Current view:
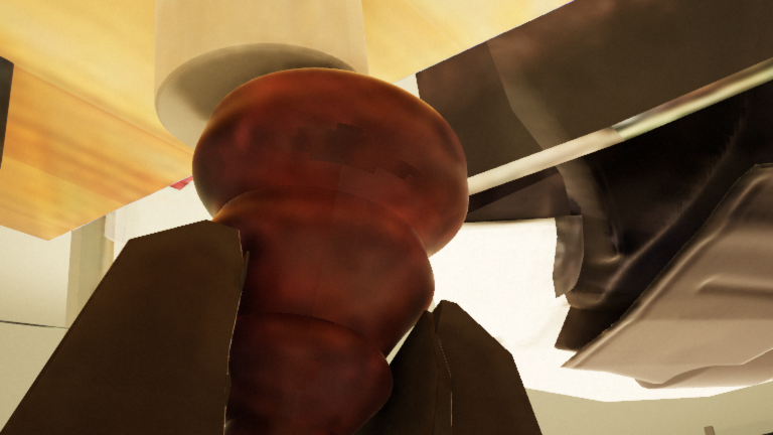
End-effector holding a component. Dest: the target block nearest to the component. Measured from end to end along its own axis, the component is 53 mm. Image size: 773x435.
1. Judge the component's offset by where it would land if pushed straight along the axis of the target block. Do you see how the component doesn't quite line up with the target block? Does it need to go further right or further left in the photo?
It needs to go further left.
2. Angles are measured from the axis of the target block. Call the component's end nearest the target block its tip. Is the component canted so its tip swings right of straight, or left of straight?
Right
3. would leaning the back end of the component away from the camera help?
yes
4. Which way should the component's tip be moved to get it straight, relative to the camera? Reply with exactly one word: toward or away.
toward
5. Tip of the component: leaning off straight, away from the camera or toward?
Away
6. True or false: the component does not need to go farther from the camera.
False
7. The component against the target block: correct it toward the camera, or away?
away
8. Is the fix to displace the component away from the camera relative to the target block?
Yes
